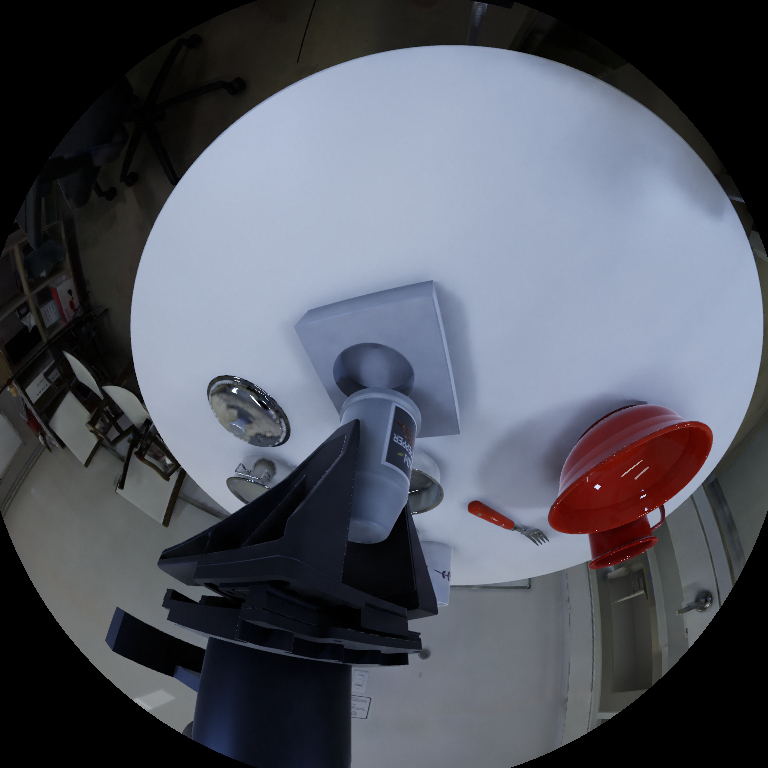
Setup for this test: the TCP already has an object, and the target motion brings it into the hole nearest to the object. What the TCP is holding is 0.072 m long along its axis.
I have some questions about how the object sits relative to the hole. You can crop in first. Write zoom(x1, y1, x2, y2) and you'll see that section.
zoom(230, 300, 510, 580)
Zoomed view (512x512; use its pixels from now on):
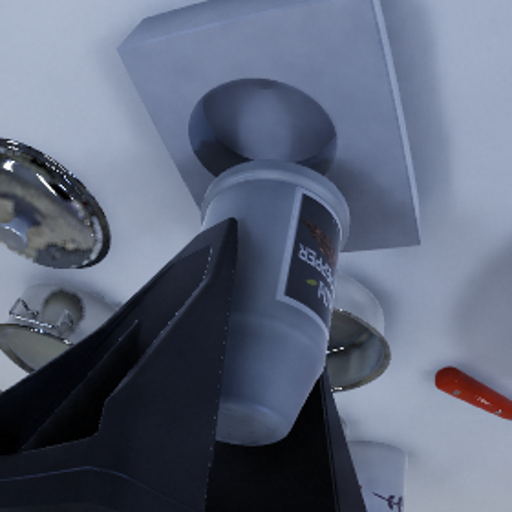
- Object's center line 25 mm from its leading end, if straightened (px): (260, 277)
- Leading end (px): (275, 215)
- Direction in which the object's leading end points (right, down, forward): [0.14, -0.58, 0.80]
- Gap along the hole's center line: 14.7 mm

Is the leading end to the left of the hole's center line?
No

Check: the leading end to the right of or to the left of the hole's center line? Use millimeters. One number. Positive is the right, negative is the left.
10.7

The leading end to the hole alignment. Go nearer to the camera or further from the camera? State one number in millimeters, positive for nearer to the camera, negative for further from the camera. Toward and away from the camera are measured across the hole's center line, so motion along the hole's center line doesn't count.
15.4

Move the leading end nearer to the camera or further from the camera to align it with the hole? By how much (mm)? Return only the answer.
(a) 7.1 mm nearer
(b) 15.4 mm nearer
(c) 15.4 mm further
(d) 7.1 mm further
b
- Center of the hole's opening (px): (260, 141)
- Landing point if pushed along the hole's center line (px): (283, 184)

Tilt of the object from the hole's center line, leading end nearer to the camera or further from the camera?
Further
